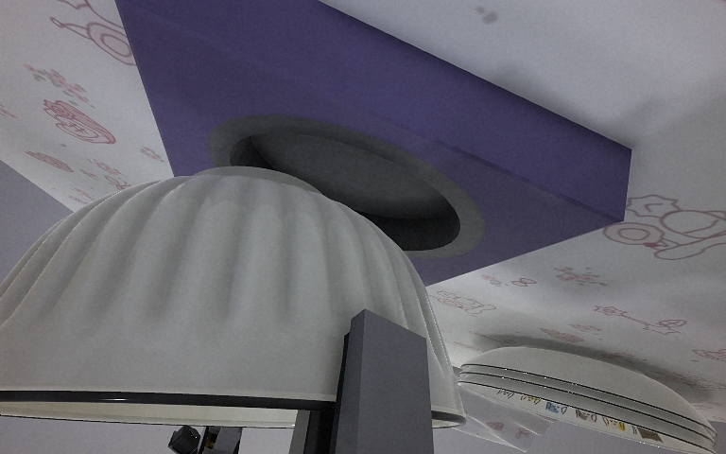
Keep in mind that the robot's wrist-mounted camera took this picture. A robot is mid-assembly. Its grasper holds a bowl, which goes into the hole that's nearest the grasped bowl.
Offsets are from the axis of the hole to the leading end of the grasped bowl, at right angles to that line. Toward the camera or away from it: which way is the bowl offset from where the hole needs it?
Toward
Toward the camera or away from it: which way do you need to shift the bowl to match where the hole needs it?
Away
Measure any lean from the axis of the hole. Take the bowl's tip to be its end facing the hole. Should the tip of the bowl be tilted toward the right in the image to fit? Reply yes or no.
yes
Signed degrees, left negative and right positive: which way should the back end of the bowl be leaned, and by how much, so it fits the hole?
-14°
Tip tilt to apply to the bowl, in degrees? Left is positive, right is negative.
-14°
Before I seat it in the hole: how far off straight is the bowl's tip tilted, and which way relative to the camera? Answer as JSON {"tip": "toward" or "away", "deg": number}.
{"tip": "away", "deg": 9}
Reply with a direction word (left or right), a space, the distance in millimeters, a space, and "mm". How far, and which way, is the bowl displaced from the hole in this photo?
left 27 mm
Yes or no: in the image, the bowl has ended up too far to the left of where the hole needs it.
Yes
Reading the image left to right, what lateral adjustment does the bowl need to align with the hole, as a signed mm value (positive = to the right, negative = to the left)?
+27 mm
